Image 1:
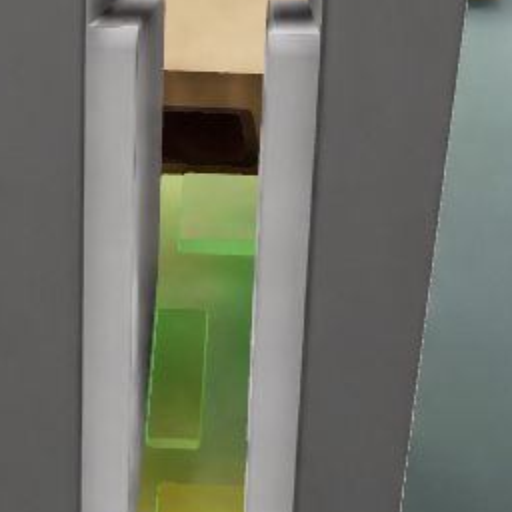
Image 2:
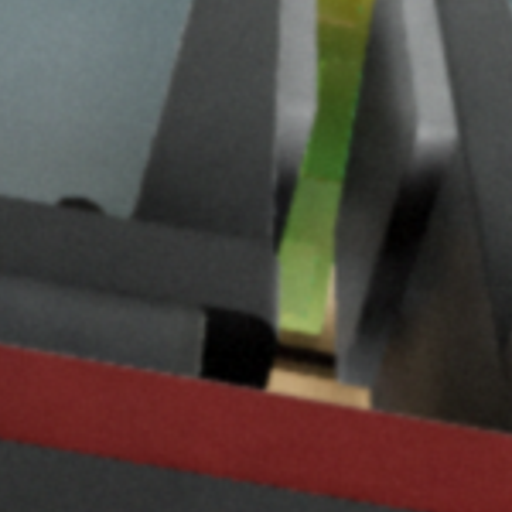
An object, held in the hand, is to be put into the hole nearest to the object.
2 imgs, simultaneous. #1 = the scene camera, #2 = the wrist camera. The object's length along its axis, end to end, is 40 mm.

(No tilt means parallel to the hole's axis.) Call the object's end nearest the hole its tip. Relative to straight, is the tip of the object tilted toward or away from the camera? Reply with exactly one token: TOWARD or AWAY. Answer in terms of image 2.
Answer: TOWARD
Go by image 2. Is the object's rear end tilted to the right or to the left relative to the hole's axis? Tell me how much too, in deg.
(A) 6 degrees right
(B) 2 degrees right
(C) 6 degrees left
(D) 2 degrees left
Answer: D
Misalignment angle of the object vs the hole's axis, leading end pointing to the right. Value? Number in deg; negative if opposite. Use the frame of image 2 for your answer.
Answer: 2
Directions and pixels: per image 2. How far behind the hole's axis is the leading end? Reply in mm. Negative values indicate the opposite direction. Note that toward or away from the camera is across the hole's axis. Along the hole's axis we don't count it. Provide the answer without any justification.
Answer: 2.3
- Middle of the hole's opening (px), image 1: (184, 135)
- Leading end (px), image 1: (212, 173)
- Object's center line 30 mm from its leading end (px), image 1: (192, 485)
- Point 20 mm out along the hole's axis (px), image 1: (166, 295)
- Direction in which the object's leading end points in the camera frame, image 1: [0.07, -0.83, 0.55]
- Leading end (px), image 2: (277, 327)
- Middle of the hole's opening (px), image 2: (301, 355)
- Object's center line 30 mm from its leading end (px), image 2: (330, 29)
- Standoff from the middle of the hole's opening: 1.5 mm
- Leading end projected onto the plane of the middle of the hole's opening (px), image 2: (274, 342)
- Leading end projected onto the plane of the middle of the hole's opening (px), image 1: (213, 163)
